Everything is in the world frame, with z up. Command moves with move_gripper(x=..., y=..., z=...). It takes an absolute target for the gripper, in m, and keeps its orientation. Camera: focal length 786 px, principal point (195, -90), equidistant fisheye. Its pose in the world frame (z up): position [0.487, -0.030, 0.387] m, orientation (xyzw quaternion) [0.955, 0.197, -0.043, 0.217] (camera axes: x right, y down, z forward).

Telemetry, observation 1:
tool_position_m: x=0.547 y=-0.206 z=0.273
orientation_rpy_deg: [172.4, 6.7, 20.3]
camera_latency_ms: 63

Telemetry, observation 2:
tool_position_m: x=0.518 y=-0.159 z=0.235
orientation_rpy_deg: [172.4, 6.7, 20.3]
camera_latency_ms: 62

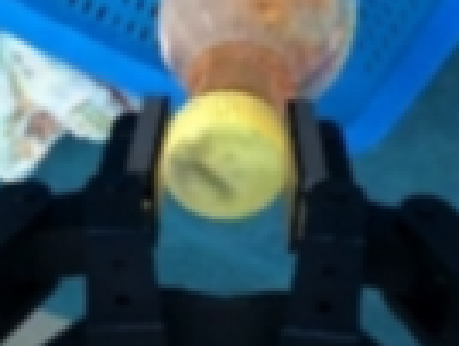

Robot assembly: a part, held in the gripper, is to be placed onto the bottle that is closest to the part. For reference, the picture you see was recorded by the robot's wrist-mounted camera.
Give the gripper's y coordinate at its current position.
-0.159 m

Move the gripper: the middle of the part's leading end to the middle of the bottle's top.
move_gripper(x=0.520, y=-0.163, z=0.218)

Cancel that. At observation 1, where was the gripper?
x=0.547 y=-0.206 z=0.273

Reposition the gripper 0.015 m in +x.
move_gripper(x=0.533, y=-0.159, z=0.235)
